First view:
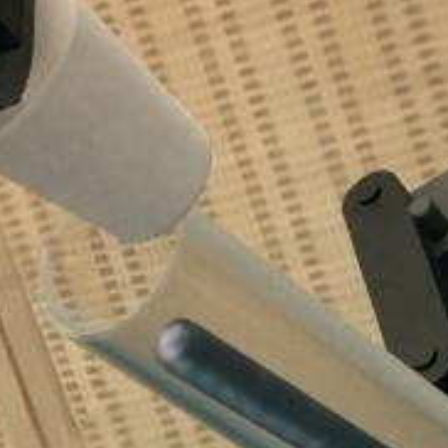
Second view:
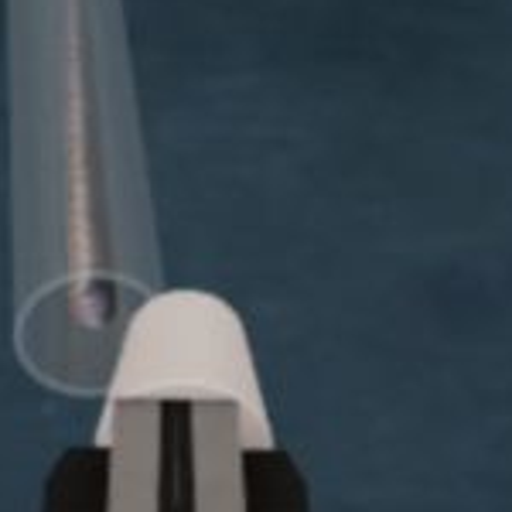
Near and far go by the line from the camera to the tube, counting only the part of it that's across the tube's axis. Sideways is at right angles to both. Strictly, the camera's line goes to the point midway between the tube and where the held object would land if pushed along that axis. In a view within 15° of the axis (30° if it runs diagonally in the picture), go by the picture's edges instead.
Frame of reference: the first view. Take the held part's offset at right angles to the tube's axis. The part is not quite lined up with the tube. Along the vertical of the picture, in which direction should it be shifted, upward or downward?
Downward
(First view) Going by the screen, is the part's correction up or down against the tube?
The correction is down on the screen.
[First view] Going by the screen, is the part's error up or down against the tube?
The error is up on the screen.
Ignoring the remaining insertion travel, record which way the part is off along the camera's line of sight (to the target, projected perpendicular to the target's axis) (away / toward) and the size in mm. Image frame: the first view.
Toward, 7.0 mm
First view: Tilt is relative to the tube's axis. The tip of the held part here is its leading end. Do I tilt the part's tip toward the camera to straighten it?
No.
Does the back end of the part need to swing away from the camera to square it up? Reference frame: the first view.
No
